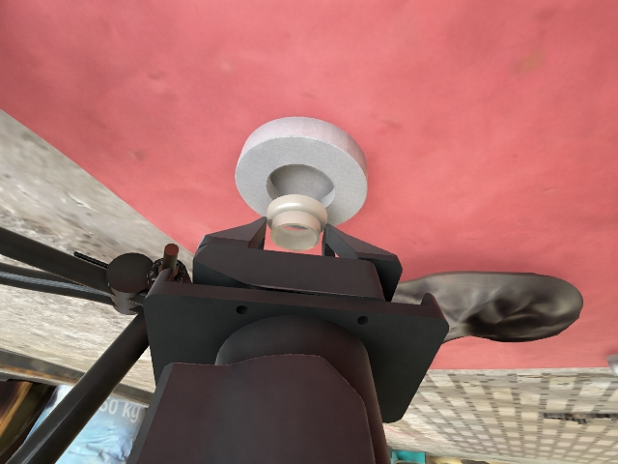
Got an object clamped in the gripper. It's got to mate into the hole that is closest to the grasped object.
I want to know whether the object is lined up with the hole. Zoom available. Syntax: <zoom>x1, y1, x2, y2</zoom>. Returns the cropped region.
<zoom>260, 150, 380, 270</zoom>
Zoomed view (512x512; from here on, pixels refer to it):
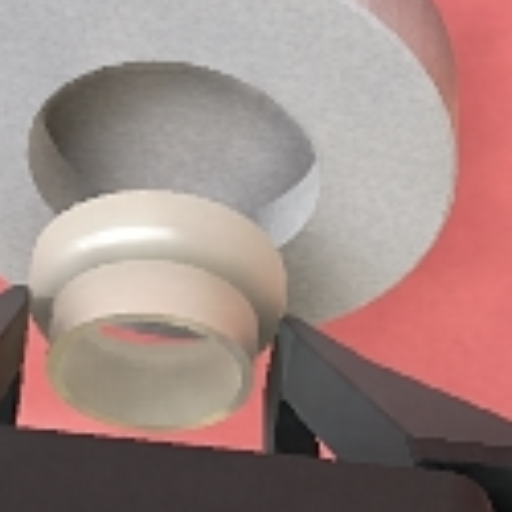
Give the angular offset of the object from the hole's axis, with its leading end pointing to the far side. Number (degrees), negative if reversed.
-0.5
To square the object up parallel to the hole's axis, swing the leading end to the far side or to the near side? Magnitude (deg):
0.5° to the far side
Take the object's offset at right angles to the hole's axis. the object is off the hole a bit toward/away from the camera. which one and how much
away, 13.1 mm
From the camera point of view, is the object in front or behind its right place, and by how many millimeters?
Behind, 13.1 mm
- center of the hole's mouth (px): (172, 173)
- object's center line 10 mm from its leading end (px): (153, 330)
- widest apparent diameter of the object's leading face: 253 px
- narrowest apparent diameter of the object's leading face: 158 px
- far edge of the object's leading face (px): (145, 348)
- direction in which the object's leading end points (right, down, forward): [0.04, -0.82, 0.58]
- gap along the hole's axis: 8.7 mm
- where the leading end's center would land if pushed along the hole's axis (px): (165, 232)
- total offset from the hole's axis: 13.1 mm
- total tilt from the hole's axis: 4.3°
